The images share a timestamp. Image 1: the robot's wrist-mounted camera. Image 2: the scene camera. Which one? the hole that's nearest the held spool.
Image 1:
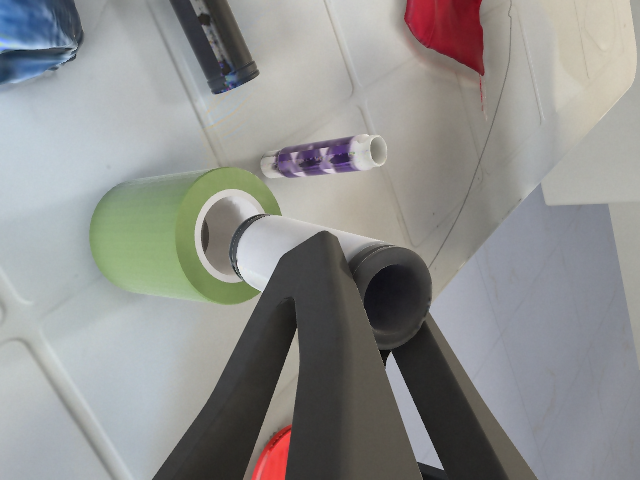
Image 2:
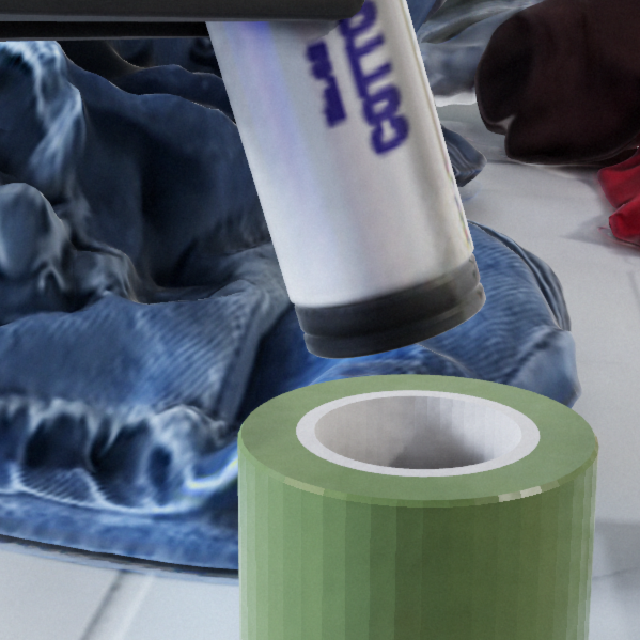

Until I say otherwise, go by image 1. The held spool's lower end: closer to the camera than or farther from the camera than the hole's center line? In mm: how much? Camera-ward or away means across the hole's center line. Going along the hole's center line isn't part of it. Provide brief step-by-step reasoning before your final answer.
Image 1: leading end at (262, 249), hole at (234, 235)
Image 2: leading end at (396, 324), hole at (417, 430)
Let g be the gap along the axis, d the offset away from image 1's camera, and s the offset downward in image 1
s ≈ 3.7 mm
In image 1 it looks 7.5 mm out along the axis: 0.61 g + 0.79 d - 0.01 s = 7.5
In image 2 it looks 11.1 mm out along the axis: 0.94 g - 0.2 d - 0.29 s = 11.1
Solving: g = 12.9 mm, d = -0.4 mm
So: 0.4 mm closer
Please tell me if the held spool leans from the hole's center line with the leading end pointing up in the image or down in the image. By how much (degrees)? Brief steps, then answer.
Leading end at (262, 249)
50 mm back along its center line: (371, 291)
If it were straight, that would be at (416, 253)
The difference has a component of 36.3 px down in the image
At about 4.92 px/mm, that's 36.3 / 4.92 = 7.4 mm
Its back end leans asin(7.4 / 50) = 9° that way, so its leading end points up in the image
So: 9° up
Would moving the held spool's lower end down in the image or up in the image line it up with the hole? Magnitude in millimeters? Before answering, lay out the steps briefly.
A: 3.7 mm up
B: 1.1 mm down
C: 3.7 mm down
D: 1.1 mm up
Leading end at (262, 249), hole at (234, 235)
Gap along the axis ≈ 13.0 mm
Pushed straight in, it lands at (232, 249)
Its miss has a component of 13.1 px down in the image
Scale that way ≈ 3.5 px/mm
Offset = 13.1 / 3.5 = 3.7 mm
So: A
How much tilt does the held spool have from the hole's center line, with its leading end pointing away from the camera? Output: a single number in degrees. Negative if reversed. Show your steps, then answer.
Leading end at (262, 249)
50 mm back along its center line: (371, 291)
If it were straight, that would be at (416, 253)
The difference has a component of 36.4 px closer to the camera
At about 2.97 px/mm, that's 36.4 / 2.97 = 12.3 mm
Its back end leans asin(12.3 / 50) = 14° that way, so its leading end points farther from the camera
So: 14
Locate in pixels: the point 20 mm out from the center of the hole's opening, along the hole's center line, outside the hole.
(281, 235)
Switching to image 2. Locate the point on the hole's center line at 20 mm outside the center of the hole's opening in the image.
(421, 253)
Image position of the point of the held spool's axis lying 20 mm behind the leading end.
(344, 144)
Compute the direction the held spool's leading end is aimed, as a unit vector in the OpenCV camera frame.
[0.27, 0.94, 0.21]
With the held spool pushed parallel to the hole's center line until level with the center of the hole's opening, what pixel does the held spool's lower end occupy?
(394, 438)
